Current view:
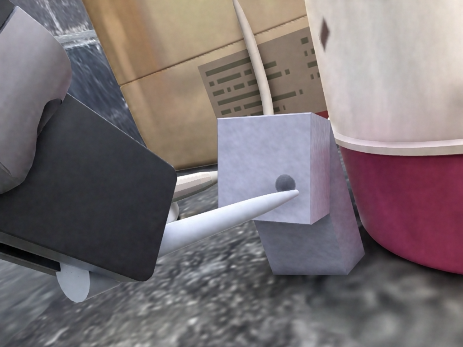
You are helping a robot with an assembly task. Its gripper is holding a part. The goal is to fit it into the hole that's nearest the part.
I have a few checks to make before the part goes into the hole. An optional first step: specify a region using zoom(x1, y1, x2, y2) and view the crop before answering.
zoom(250, 120, 370, 240)
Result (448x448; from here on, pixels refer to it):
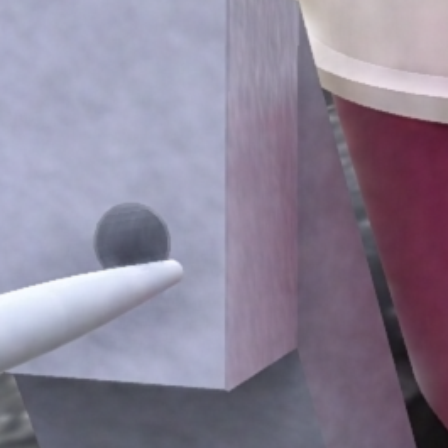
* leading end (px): (171, 272)
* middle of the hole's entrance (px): (131, 242)
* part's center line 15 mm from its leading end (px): (100, 297)
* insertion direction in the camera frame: [0.45, -0.04, 0.89]
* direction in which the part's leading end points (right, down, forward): [0.57, -0.11, 0.82]
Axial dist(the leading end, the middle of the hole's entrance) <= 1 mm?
no
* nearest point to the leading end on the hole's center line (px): (99, 249)
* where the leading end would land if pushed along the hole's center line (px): (200, 263)
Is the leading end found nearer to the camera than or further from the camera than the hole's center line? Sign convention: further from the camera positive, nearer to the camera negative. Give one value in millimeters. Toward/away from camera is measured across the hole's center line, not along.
-6.7
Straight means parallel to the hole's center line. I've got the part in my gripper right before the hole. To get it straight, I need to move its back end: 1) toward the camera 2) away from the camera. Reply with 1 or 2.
1
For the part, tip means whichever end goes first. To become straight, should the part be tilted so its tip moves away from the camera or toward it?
It should be tilted so its tip moves away from the camera.
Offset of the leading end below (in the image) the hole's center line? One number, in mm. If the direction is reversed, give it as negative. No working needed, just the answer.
3.9
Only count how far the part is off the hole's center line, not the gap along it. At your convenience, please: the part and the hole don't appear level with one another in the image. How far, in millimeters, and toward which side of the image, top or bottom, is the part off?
Toward the bottom, 3.9 mm
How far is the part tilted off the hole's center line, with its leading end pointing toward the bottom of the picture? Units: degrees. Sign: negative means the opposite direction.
-2
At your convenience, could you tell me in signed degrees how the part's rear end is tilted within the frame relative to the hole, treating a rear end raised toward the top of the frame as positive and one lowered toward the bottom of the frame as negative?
-2°
